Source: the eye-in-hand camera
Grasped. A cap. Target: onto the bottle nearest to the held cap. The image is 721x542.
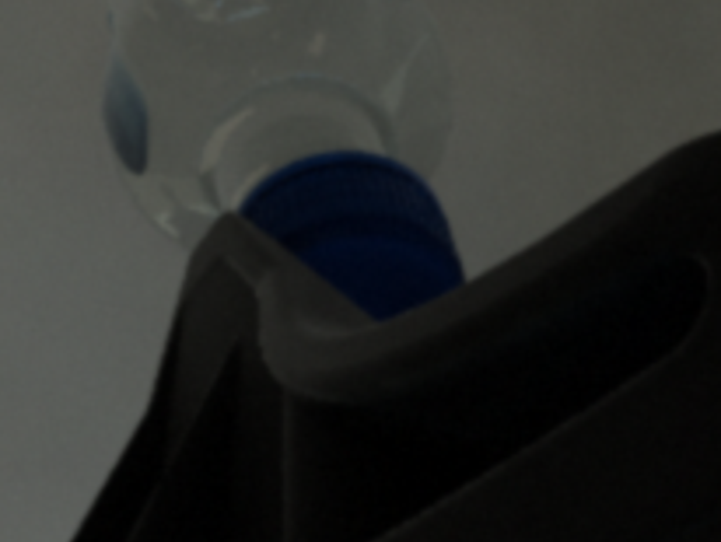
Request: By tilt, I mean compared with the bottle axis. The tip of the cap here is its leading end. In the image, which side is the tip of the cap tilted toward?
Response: Right

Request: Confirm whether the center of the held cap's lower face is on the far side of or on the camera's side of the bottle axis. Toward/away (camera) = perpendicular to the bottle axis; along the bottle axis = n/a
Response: Far side

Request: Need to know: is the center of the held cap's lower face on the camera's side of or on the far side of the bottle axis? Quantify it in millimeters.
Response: Far side, 3 mm

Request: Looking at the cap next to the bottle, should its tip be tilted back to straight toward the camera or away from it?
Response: Its tip should be tilted back away from the camera.

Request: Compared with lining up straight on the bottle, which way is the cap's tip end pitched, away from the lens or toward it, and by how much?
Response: Toward the lens, 4°

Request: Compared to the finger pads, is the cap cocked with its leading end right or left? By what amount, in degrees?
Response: Right, 2 deg
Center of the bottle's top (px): [318, 224]
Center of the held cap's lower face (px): [337, 243]
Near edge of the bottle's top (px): [291, 146]
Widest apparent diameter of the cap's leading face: 220 px
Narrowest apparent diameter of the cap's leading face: 172 px
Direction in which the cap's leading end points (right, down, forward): [-0.11, -0.64, 0.76]
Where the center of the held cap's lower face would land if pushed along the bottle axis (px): [335, 236]
